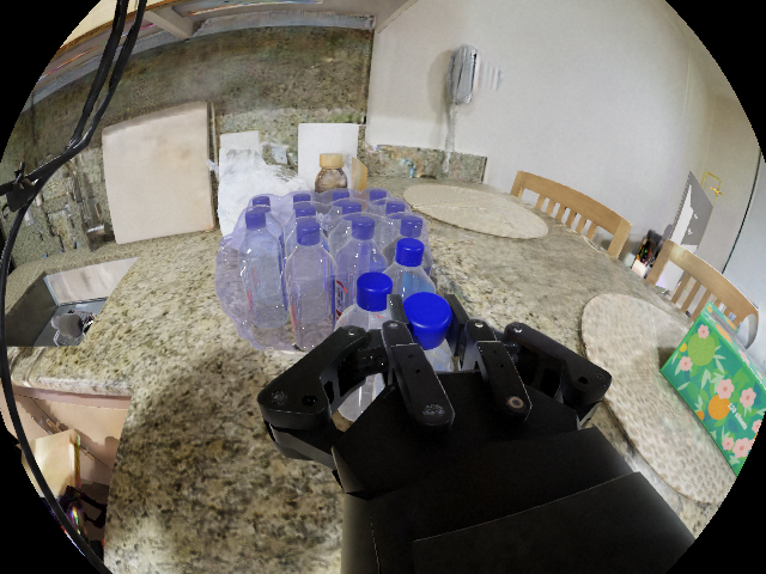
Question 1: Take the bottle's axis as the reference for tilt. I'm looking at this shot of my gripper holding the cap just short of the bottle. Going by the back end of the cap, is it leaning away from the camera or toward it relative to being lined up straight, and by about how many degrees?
Toward the camera, 11°

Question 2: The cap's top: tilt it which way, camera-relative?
Away from the camera.

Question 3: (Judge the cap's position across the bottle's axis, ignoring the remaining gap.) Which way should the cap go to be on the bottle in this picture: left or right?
right

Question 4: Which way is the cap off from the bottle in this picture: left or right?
left
